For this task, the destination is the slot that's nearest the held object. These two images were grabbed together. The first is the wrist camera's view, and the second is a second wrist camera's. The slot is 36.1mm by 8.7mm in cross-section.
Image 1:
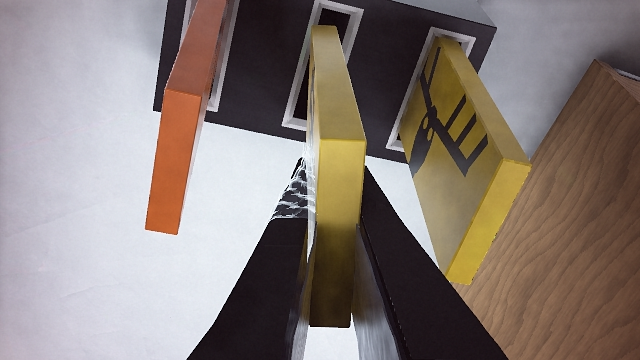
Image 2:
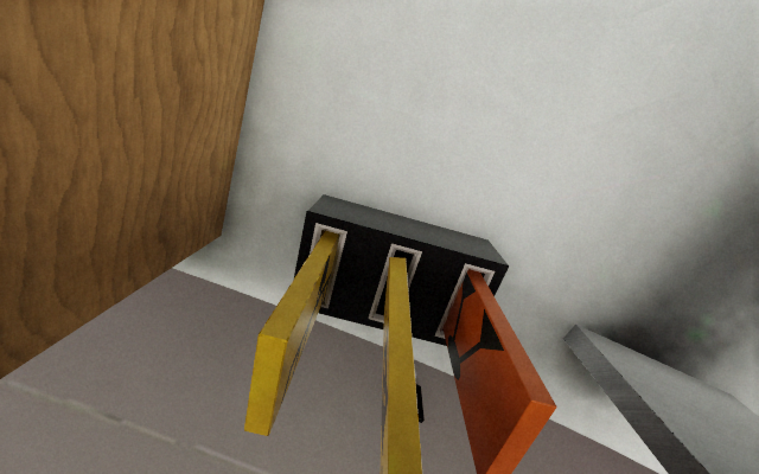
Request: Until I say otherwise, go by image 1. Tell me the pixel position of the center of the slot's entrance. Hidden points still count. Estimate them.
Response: (320, 70)

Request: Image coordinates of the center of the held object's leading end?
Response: (320, 84)

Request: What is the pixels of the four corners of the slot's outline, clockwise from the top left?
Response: (319, 5), (355, 14), (321, 129), (288, 122)

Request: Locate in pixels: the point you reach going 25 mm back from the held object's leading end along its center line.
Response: (323, 110)

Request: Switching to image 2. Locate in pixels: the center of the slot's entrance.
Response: (393, 287)

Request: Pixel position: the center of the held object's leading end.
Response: (394, 288)

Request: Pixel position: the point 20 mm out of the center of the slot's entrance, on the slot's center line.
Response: (393, 312)

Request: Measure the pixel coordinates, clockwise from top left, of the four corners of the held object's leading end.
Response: (389, 256), (405, 257), (398, 316), (383, 315)

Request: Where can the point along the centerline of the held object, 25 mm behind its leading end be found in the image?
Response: (394, 332)

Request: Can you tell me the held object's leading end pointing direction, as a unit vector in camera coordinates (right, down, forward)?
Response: [0.03, -0.51, 0.86]

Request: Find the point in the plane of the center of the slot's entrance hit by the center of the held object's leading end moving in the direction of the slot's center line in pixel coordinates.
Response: (394, 283)

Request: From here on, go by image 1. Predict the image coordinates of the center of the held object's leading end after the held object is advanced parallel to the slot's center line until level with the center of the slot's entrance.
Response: (319, 77)

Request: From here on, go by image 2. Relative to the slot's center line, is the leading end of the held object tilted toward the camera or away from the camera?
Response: toward

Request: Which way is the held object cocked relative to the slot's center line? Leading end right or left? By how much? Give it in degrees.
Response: left, 1 deg

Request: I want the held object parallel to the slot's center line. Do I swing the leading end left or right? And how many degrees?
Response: right, 1 deg

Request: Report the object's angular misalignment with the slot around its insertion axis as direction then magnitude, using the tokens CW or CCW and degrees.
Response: CCW 11

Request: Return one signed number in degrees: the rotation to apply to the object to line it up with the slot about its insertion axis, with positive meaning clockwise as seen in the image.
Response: 11

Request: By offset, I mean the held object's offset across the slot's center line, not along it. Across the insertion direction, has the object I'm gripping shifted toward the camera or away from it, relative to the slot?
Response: It has shifted toward the camera.

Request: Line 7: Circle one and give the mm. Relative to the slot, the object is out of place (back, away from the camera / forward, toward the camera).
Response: Forward, toward the camera, 2 mm

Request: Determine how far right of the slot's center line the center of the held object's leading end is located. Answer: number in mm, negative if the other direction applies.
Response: 0
